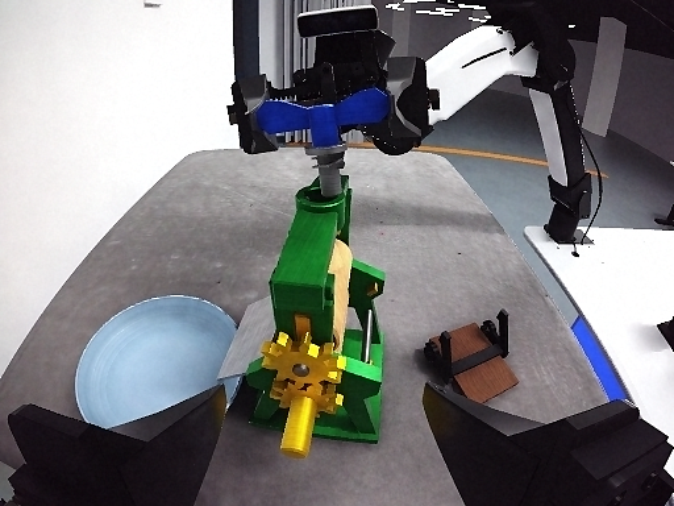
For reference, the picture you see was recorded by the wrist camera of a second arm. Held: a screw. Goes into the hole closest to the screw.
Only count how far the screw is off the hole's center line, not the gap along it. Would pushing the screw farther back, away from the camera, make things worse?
No

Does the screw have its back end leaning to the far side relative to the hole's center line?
yes

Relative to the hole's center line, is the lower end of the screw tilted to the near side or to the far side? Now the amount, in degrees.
near side, 8 degrees

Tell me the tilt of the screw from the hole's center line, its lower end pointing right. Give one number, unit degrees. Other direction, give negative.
8

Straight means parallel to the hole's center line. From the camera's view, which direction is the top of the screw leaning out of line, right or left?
Left

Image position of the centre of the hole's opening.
(320, 194)

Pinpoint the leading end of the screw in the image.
(331, 195)

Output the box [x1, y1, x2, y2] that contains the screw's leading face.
[321, 191, 342, 198]

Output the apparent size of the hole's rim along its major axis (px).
34 px

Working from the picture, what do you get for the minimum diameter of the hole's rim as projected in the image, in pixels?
15 px

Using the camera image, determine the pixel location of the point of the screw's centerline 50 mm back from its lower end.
(321, 109)

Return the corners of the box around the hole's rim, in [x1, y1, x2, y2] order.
[303, 187, 337, 202]

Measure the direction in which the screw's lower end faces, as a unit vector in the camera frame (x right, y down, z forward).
[0.11, 0.87, 0.48]

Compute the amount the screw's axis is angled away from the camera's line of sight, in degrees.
72 degrees

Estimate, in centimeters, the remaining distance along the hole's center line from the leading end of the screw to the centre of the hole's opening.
0.1 cm

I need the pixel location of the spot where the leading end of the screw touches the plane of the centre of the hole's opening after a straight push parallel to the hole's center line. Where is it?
(331, 197)
